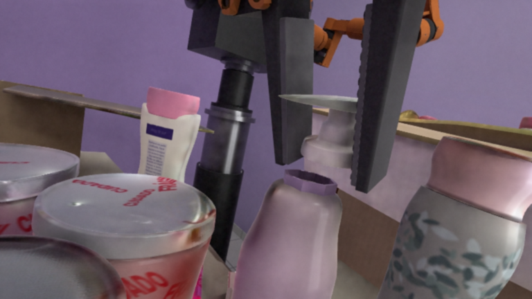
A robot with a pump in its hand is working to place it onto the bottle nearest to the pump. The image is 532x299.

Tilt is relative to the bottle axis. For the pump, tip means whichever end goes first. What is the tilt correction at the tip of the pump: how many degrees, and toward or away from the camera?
10.1° toward the camera
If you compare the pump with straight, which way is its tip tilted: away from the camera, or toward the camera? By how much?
Away from the camera, 10.1 degrees
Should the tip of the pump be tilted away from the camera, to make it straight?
No
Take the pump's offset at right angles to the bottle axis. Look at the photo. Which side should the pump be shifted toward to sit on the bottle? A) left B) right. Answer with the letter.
A
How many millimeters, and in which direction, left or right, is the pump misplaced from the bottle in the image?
8 mm, right
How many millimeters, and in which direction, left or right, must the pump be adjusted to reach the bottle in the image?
8 mm, left
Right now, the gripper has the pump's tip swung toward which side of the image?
Right
